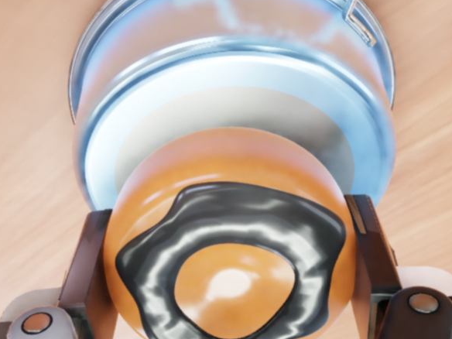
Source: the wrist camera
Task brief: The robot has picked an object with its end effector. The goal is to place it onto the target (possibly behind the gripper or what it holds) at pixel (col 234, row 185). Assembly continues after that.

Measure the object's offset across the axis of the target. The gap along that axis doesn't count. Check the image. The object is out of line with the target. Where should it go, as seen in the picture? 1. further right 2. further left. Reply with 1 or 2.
1
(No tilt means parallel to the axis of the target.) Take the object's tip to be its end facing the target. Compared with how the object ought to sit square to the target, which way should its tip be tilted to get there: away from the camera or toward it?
Toward it
